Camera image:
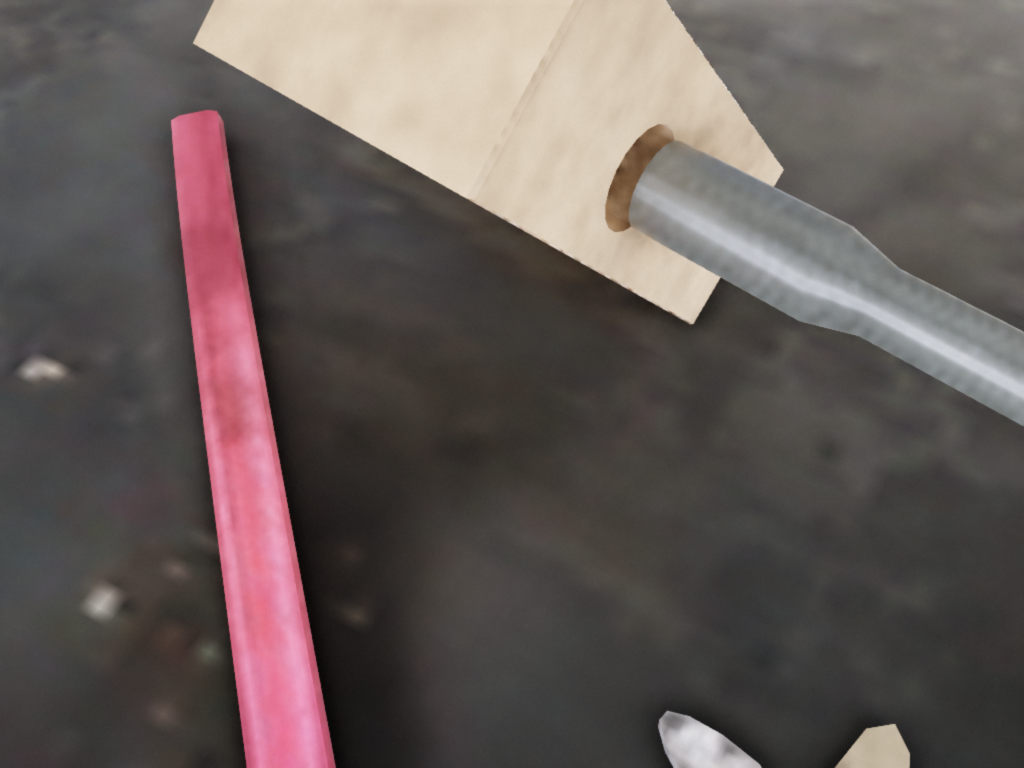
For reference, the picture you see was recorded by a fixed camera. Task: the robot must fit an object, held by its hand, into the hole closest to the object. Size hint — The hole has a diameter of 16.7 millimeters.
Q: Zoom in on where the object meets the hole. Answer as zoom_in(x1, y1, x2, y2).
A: zoom_in(470, 0, 980, 510)
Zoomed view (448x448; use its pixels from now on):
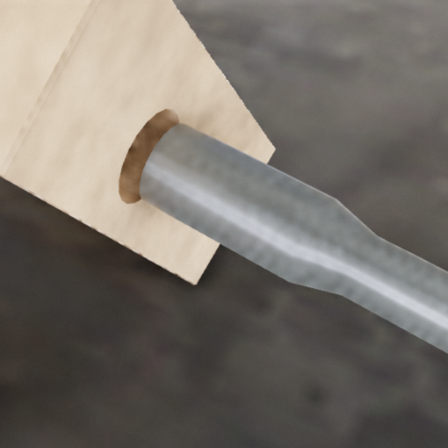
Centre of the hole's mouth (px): [149, 157]
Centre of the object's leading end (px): [165, 163]
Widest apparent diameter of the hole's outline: 105 px
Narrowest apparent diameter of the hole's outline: 42 px
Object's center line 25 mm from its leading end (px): [295, 232]
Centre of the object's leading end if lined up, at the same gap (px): [157, 161]
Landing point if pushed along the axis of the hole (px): [157, 159]
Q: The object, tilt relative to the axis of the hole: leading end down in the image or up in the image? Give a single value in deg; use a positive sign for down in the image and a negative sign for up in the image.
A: -1
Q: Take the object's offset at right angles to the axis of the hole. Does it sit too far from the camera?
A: Yes.
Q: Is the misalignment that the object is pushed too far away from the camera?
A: Yes
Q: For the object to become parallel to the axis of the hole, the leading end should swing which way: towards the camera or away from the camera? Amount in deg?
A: 0°
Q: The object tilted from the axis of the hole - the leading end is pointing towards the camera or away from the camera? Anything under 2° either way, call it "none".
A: none
